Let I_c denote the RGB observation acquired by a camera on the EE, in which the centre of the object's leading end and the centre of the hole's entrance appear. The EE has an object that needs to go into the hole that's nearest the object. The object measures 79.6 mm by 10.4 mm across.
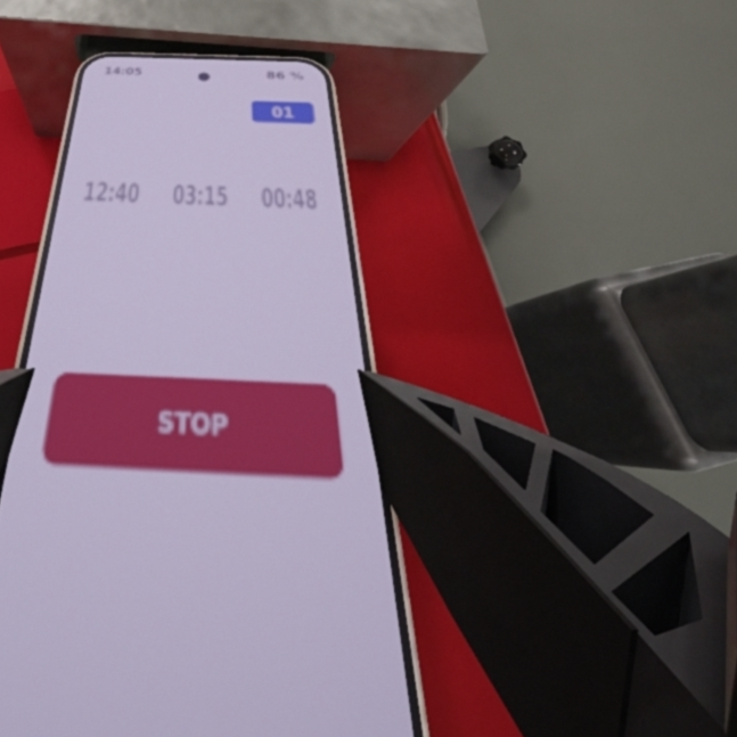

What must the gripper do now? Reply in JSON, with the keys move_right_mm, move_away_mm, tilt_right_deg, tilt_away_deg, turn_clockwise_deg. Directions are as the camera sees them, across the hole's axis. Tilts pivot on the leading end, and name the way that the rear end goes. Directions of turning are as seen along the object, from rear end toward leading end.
{"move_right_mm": 0.1, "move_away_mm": 3.4, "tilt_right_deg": 0, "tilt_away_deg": 9, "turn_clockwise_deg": 4}

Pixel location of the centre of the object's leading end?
(204,63)

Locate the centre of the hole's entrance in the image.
(204,58)

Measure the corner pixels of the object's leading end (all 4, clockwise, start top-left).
(95,49), (314,55), (308,77), (99,71)

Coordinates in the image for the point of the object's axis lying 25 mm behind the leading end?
(202,124)

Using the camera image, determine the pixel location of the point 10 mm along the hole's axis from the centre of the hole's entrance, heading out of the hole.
(203,83)

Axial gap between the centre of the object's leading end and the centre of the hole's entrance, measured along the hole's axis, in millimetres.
4.7 mm

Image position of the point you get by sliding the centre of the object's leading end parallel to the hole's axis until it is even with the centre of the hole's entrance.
(204,51)

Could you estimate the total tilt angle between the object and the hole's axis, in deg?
9
